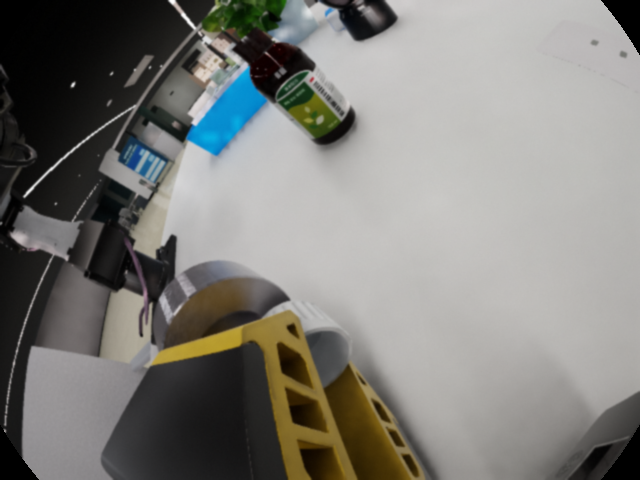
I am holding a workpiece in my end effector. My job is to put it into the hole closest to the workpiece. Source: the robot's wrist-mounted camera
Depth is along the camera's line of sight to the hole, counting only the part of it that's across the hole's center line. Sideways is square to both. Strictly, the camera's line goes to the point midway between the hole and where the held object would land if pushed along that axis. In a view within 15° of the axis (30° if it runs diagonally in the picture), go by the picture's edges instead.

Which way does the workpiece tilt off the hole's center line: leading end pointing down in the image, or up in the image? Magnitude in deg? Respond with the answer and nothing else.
Up, 12.7°

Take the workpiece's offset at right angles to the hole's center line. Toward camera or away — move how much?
9.6 mm toward the camera.

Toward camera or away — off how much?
9.6 mm away from the camera.
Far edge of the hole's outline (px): [260, 366]
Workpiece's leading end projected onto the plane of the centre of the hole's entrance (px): [284, 327]
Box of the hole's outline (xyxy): [197, 310, 273, 381]
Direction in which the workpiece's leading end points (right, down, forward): [-0.47, -0.25, 0.85]
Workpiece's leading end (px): [290, 331]

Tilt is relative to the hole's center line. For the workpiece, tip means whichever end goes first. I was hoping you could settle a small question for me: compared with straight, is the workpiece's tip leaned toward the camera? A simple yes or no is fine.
No

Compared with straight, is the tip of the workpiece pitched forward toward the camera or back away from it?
The tip is pitched back away from the camera.
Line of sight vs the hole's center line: 41.0°
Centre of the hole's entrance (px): [237, 348]
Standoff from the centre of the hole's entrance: 0.41 cm
